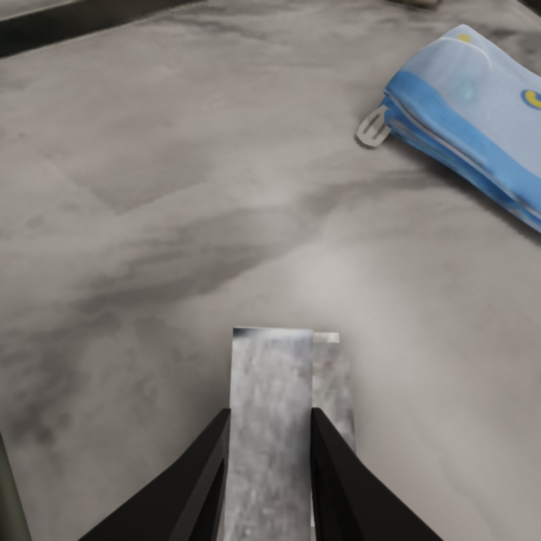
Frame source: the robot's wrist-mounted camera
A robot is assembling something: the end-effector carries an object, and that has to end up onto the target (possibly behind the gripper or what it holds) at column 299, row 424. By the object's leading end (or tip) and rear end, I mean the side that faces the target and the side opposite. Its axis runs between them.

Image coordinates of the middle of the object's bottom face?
[270, 430]
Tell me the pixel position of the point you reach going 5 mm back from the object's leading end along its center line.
[270, 435]
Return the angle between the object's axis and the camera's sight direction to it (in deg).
21 deg
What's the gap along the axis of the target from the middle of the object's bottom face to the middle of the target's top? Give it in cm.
Hard to tell from nearly end-on: probably 1.40 to 3.10 cm. A look from the side would settle it.
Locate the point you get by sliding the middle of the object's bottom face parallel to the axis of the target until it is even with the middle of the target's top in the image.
[266, 422]
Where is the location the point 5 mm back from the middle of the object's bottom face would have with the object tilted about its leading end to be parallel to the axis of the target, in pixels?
[271, 431]
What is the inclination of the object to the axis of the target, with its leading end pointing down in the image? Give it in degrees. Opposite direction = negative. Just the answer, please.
-14
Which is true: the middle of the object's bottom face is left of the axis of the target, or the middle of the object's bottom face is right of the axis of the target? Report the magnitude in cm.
left, 1.45 cm
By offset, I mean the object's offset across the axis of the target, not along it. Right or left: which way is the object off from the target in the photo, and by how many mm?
Left, 14.5 mm
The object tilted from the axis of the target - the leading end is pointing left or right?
right
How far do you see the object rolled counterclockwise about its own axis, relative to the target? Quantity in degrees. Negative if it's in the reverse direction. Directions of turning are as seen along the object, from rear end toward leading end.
0
